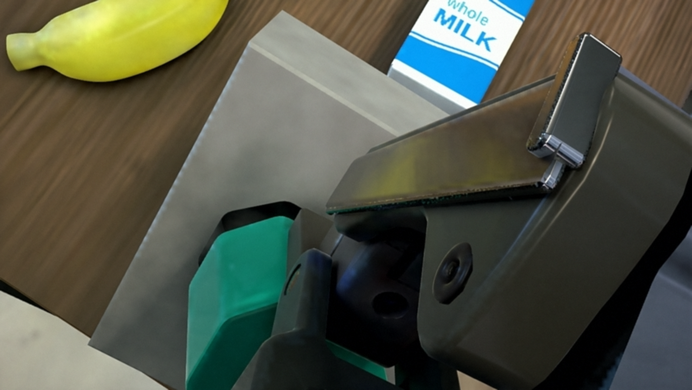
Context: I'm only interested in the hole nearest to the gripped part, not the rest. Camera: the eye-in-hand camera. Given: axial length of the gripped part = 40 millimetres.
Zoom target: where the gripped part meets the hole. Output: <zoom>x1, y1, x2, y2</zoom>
<zoom>170, 100, 460, 390</zoom>
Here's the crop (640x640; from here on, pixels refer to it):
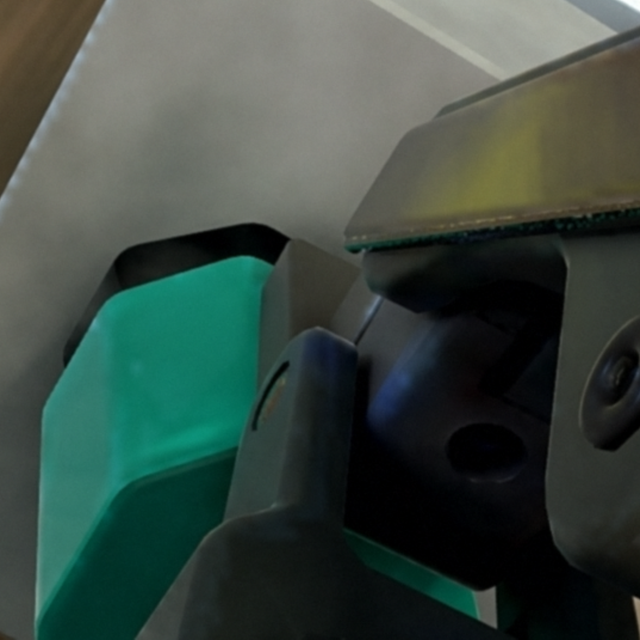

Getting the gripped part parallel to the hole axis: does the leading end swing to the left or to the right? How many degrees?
14.6° right

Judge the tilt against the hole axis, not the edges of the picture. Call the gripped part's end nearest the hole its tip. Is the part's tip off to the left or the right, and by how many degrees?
The left, 14.6°

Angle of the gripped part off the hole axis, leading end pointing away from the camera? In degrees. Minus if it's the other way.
9.8

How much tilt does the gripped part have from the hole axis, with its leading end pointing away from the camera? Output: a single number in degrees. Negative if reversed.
9.8

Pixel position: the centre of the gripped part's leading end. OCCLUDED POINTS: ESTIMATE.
(221, 419)

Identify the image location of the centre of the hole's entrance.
(237, 385)

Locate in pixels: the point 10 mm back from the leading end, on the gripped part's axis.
(231, 464)

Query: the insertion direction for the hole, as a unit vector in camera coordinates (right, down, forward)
[0.08, -0.42, 0.90]

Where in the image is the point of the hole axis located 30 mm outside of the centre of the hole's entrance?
(184, 549)

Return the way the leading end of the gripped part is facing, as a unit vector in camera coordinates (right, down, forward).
[-0.22, -0.34, 0.92]

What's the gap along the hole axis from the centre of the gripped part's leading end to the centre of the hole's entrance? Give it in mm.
7 mm

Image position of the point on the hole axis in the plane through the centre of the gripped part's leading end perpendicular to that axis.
(226, 420)

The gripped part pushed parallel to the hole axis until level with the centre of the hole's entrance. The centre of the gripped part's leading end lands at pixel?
(232, 384)
